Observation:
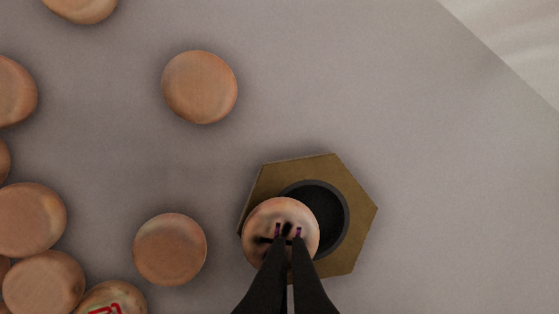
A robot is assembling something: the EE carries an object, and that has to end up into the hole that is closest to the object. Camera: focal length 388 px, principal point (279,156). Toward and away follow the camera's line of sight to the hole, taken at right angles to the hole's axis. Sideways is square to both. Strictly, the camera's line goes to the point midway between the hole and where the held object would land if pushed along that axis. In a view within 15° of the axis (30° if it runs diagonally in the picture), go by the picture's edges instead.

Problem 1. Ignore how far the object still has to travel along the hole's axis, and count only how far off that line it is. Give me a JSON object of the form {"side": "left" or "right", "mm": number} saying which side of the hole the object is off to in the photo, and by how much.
{"side": "left", "mm": 11.1}

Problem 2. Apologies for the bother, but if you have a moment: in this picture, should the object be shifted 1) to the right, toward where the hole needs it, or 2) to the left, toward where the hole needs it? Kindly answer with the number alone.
1

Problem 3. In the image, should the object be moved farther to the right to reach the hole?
Yes

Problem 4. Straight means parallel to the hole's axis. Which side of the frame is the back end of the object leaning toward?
Left

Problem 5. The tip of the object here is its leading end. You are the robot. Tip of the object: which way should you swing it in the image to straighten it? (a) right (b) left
b

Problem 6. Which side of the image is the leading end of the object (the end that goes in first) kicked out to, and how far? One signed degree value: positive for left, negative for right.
-8°
